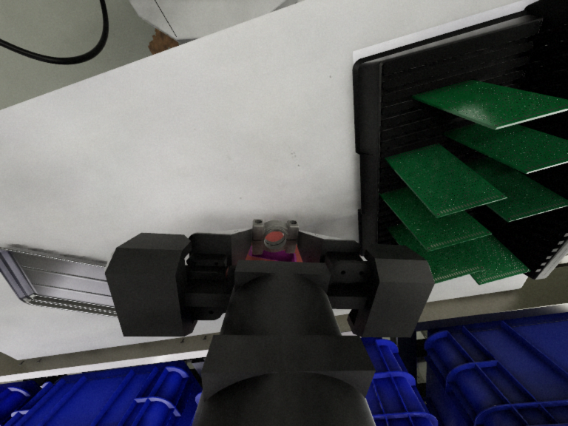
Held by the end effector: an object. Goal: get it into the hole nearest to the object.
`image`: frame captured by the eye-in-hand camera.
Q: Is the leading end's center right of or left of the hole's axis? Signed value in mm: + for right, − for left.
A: -1
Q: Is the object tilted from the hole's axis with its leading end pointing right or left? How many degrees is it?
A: 9° right
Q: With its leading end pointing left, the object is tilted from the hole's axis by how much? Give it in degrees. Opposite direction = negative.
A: -9
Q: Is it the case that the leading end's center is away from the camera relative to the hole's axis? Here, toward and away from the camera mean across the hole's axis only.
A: No
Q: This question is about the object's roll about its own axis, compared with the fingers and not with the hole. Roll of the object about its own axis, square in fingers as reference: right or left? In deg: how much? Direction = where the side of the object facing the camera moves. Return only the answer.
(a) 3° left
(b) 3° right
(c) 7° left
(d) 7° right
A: d
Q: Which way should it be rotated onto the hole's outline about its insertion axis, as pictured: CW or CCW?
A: CW
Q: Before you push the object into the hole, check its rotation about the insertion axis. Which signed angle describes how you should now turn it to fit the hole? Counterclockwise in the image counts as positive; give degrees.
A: -8°
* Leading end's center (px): (273, 251)
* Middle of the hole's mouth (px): (273, 254)
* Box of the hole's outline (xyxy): [250, 245, 295, 263]
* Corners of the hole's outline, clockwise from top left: (252, 245), (293, 252), (295, 263), (250, 255)
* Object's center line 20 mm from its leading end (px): (274, 236)
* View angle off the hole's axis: 49°
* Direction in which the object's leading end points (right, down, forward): [-0.10, 0.88, 0.46]
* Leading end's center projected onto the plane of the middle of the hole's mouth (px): (271, 257)
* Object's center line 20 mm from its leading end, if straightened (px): (277, 237)
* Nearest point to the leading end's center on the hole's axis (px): (275, 248)
